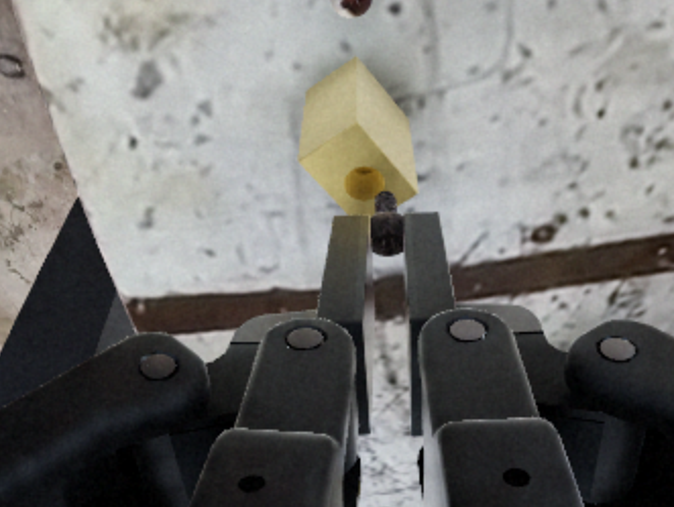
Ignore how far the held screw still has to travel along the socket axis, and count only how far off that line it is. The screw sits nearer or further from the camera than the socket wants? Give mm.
Further, 1.5 mm.
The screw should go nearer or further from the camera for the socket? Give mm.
Nearer, 1.5 mm.
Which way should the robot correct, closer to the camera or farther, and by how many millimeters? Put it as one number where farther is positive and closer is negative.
-1.5 mm
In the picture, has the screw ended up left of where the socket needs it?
No
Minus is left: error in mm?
4.0 mm
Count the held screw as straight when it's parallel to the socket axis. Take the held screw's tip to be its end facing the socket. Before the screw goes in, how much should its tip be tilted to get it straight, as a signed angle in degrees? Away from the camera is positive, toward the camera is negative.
-3.2°
